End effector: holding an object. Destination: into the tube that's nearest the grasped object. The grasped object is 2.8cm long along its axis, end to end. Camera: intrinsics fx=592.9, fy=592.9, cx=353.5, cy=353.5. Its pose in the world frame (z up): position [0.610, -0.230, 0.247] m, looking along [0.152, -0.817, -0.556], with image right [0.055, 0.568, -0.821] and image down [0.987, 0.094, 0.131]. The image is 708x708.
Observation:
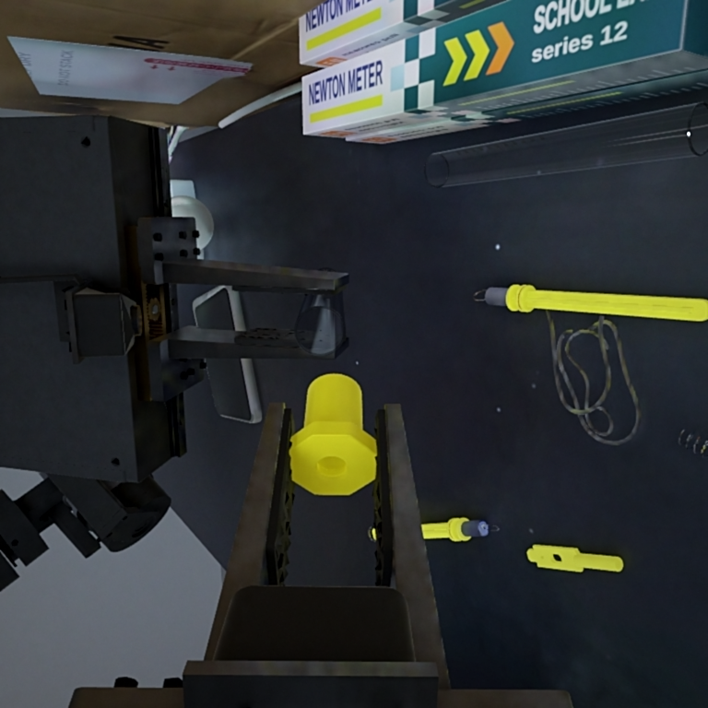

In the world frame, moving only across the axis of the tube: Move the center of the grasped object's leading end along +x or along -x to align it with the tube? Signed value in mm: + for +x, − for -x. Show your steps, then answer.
Move right ≈ -5.3 mm, along [0.05, 0.54, -0.84]
Move toward the bottom of the picture ≈ -9.9 mm, along [0.99, -0.10, -0.01]
x: -5.3 × 0.05 + -9.9 × 0.99 = -10.1 mm
=> -10.1
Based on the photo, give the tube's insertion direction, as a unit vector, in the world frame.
[-0.09, -0.83, -0.55]
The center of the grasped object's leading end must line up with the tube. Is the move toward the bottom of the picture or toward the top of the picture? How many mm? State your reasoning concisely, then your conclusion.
Leading end at [334, 393], tube at [320, 331]
Gap along the axis ≈ 43.6 mm
Pushed straight in, it lands at [334, 357]
Its miss has a component of 26.4 px toward the bottom of the picture
Scale that way ≈ 2.66 px/mm
Offset = 26.4 / 2.66 = 9.9 mm
=> up, 9.9 mm
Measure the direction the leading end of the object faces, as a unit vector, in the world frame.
[-0.49, -0.70, -0.52]
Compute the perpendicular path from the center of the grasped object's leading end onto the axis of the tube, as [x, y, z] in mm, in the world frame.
[-10.2, -1.8, 4.5]
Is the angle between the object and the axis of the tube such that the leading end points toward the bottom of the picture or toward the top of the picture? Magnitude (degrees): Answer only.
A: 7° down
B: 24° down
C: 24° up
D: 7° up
C
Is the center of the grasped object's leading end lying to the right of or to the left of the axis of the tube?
right
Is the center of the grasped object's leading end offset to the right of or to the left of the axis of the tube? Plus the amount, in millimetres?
right, 5.3 mm
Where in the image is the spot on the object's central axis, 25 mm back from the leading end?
[332, 456]
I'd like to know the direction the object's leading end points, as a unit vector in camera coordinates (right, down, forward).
[0.00, -0.62, 0.79]
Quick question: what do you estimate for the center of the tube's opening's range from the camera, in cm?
21.7 cm
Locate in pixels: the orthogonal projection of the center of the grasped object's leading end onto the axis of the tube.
[316, 361]
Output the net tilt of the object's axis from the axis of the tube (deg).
24°
